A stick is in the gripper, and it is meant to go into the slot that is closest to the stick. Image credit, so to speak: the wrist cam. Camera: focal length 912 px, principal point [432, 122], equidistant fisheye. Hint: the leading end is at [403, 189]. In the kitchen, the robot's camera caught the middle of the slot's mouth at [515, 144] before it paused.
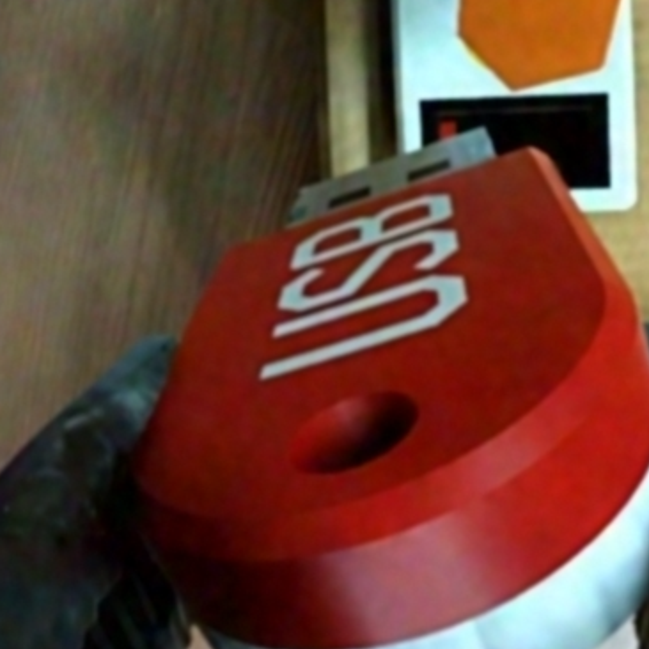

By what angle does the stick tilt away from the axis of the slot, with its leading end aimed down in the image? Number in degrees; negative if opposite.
-7
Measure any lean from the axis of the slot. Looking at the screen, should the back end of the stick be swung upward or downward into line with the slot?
upward
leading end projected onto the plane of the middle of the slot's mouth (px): [434, 157]
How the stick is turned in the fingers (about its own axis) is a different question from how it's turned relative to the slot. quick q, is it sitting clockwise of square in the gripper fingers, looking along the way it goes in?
no
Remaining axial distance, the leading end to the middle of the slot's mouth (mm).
Unclear from nearly end-on: roughly 44 to 66 mm. A look from the side would help.
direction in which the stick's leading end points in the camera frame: [-0.03, -0.21, 0.98]
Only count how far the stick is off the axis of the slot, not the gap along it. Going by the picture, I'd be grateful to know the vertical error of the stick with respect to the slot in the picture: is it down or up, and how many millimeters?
Down, 3.2 mm
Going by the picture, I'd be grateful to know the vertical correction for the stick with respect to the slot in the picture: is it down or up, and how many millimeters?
Up, 3.2 mm
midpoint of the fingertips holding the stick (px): [405, 381]
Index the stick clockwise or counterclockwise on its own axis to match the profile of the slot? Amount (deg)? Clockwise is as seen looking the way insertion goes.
clockwise, 16°
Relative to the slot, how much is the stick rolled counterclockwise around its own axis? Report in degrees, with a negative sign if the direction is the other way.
16
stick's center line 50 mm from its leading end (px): [403, 303]
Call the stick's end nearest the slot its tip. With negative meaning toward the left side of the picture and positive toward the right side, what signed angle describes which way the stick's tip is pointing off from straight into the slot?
-8°
